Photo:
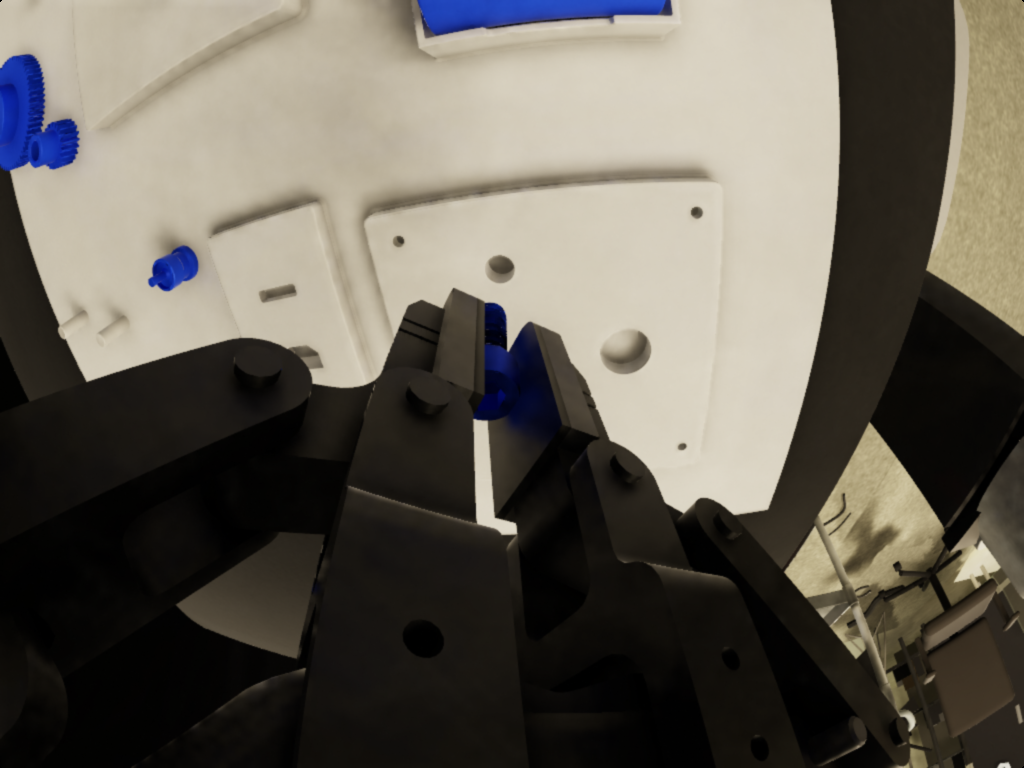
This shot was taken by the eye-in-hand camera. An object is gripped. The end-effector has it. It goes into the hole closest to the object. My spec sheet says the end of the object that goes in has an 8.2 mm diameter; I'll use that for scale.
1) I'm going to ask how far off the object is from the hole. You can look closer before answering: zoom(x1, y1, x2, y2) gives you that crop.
zoom(420, 250, 600, 430)
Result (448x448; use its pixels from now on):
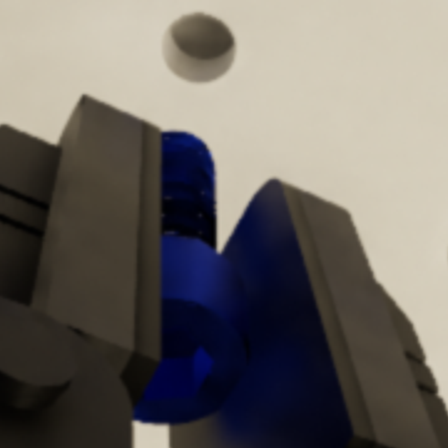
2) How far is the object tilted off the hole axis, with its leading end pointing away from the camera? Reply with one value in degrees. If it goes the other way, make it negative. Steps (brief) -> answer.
Leading end at (172, 167)
20 mm back along its center line: (166, 296)
If it were straight, that would be at (144, 273)
The difference has a component of 17.6 px away from the camera
At about 10.77 px/mm, that's 17.6 / 10.77 = 1.6 mm
Its rear end leans asin(1.6 / 20) = 5° that way, so its leading end points towards the camera
Final answer: -5
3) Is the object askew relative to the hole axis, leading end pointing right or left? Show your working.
Leading end at (172, 167)
20 mm back along its center line: (166, 296)
If it were straight, that would be at (144, 273)
The difference has a component of 27.4 px right
At about 12.62 px/mm, that's 27.4 / 12.62 = 2.2 mm
Its rear end leans asin(2.2 / 20) = 6° that way, so its leading end points left
Final answer: left
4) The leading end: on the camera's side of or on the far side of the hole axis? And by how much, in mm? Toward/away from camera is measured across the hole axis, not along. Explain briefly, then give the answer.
Leading end at (172, 167), hole at (197, 48)
Gap along the axis ≈ 33.7 mm
Pushed straight in, it lands at (203, 54)
Its miss has a component of 4.4 px away from the camera
Scale that way ≈ 7.68 px/mm
Offset = 4.4 / 7.68 = 0.6 mm
Final answer: far side, 0.6 mm
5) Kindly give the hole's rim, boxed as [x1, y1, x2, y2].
[161, 14, 234, 82]
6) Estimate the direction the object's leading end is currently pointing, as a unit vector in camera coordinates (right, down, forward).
[-0.02, -0.63, 0.77]
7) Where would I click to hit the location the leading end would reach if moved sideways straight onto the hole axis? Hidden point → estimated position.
(165, 160)
